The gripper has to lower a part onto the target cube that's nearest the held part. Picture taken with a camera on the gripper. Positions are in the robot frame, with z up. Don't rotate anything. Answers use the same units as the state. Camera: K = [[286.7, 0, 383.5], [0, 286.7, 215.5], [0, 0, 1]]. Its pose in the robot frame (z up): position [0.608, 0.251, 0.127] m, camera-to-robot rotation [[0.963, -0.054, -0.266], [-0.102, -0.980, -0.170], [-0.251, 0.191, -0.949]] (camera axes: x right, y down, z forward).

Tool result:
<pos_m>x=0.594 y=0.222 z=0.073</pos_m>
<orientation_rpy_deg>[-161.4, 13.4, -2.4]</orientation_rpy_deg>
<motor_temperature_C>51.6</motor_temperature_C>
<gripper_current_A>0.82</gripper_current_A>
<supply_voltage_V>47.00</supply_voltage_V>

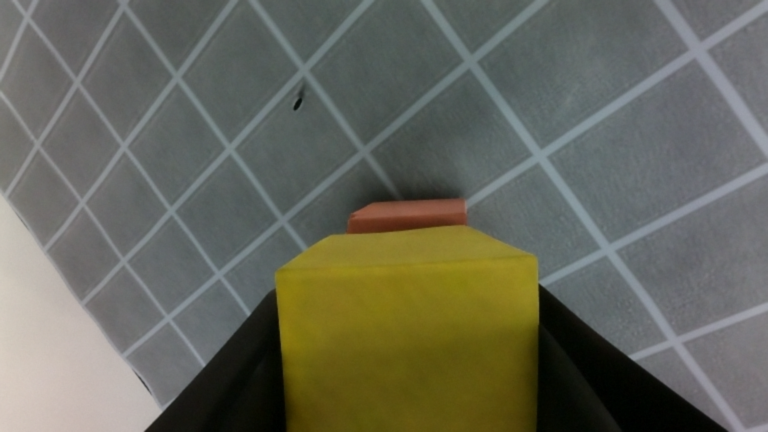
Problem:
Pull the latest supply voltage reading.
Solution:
47.00 V

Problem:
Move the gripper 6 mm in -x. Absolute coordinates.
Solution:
x=0.588 y=0.222 z=0.073

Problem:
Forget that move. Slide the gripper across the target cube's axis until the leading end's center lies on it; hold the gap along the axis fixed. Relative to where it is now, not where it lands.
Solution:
x=0.000 y=0.002 z=0.000
